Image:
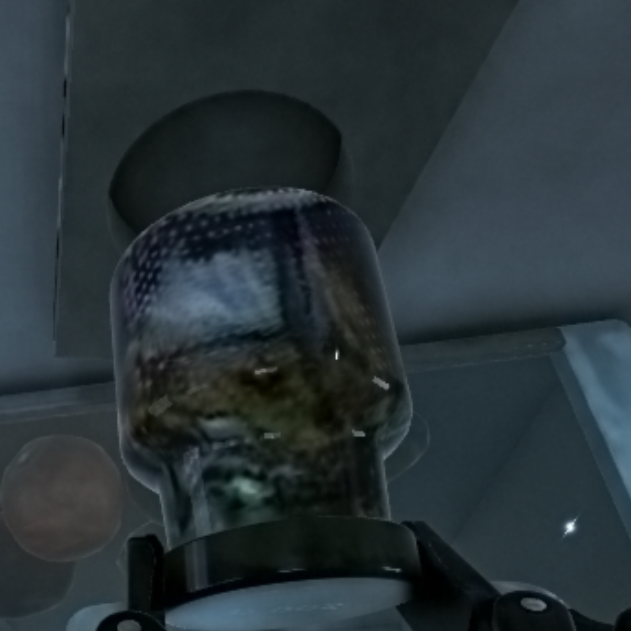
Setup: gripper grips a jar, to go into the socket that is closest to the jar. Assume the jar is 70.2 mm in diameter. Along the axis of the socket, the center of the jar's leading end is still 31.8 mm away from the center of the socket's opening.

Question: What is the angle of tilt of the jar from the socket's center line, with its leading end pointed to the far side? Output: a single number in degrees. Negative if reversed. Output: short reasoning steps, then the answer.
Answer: Leading end at [238, 277]
50 mm back along its center line: [263, 445]
If it were straight, that would be at [262, 432]
The difference has a component of 14.1 px to the far side
At about 2.17 px/mm, that's 14.1 / 2.17 = 6.5 mm
Its back end leans asin(6.5 / 50) = 7° that way, so its leading end points to the near side
=> -7
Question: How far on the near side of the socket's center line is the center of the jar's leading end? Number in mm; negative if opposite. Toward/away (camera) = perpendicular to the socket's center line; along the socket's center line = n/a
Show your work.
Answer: Leading end at [238, 277], socket at [228, 210]
Gap along the axis ≈ 31.8 mm
Pushed straight in, it lands at [225, 198]
Its miss has a component of 12.7 px to the near side
Scale that way ≈ 2.77 px/mm
Offset = 12.7 / 2.77 = 4.6 mm
=> 4.6
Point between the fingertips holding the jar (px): [269, 559]
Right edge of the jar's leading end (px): [366, 251]
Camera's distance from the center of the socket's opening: 22.5 cm
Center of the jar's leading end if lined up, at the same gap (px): [241, 289]
